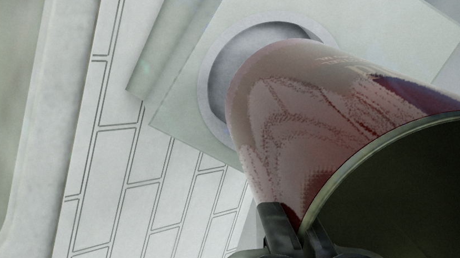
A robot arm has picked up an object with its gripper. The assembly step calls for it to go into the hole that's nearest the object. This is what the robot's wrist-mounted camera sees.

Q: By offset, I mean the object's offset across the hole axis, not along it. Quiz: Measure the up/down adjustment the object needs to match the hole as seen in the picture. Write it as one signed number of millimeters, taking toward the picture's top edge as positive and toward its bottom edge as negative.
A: +2.2 mm

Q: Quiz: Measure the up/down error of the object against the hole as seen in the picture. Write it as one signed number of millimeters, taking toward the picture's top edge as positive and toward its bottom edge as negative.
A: -2.2 mm

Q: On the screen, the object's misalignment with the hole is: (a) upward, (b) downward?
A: (b) downward

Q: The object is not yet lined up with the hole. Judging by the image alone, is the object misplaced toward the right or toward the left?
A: Toward the right

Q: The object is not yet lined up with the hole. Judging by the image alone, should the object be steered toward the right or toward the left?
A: Toward the left
